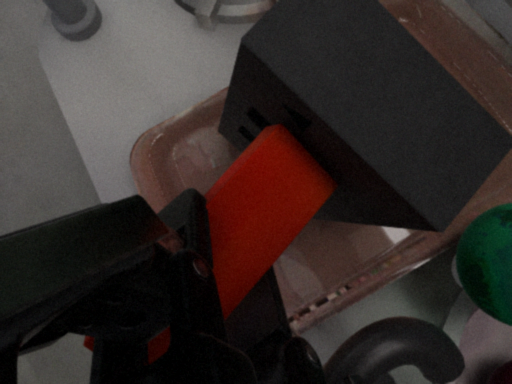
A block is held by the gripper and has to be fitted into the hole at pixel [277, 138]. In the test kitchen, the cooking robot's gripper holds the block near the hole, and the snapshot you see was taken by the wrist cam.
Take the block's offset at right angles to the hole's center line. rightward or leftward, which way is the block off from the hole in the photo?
rightward

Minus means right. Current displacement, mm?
-10.5 mm

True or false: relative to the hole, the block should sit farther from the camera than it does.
True
